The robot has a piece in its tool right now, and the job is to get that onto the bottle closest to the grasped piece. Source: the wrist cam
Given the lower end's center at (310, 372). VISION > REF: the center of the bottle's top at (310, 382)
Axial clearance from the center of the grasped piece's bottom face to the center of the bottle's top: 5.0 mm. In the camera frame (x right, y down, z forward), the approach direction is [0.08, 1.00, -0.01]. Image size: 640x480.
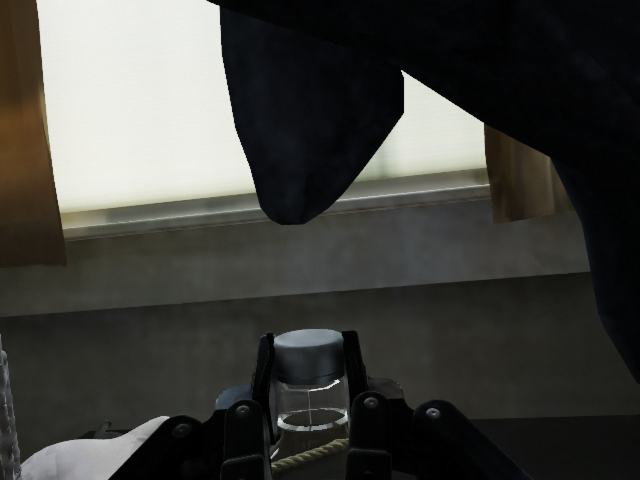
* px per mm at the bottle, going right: 2.5
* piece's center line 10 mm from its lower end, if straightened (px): (308, 346)
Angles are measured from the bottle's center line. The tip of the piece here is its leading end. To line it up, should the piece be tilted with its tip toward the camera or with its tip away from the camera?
Tilt it 4° with its tip toward the camera.
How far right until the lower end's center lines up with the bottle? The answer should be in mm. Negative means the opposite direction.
-0.3
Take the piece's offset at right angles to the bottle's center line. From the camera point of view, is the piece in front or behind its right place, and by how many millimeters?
In front, 3.4 mm
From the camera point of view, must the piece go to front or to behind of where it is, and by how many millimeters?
To behind, 3.4 mm
